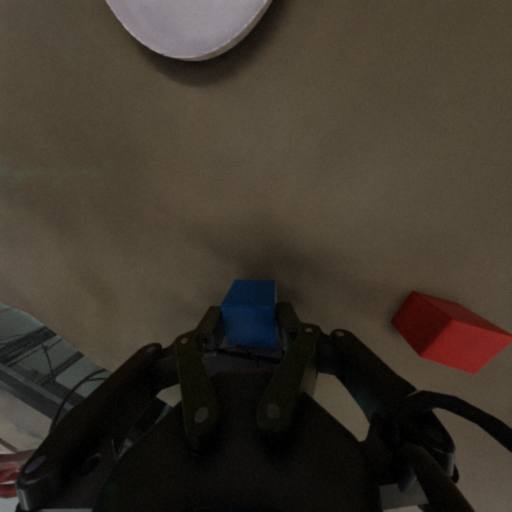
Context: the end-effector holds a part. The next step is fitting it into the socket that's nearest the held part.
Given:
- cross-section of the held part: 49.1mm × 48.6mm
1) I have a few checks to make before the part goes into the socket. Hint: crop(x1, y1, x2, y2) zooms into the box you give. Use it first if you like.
crop(190, 250, 320, 380)
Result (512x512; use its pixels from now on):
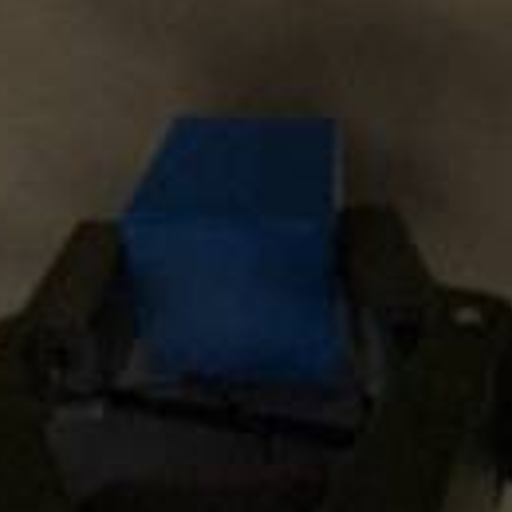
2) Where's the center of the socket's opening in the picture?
x=257, y=311
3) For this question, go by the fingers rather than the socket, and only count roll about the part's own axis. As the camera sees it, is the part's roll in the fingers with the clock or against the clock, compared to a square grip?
with the clock
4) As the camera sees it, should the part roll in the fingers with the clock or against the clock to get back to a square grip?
against the clock
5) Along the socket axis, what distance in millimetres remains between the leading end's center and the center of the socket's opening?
3 mm
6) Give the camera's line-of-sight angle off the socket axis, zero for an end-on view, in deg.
46
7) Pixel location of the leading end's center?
x=255, y=307
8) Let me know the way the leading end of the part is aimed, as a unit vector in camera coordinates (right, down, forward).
[0.07, 0.94, 0.34]
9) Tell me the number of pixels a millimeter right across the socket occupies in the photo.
3.4
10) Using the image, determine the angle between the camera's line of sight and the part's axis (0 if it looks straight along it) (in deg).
45
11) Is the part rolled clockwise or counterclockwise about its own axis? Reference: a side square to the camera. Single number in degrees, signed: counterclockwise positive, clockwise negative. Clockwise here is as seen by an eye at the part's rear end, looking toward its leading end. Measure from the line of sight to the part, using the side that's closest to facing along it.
-14
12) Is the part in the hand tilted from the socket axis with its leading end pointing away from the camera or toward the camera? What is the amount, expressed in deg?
2 degrees away
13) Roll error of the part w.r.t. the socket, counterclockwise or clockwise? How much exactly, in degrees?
3 degrees counterclockwise
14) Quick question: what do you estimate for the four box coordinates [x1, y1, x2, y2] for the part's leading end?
[146, 245, 342, 392]
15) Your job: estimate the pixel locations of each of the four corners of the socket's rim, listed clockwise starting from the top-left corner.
x=199, y=246, x=349, y=261, x=337, y=401, x=143, y=372
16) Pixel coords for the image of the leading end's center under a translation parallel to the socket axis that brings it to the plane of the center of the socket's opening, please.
x=255, y=317
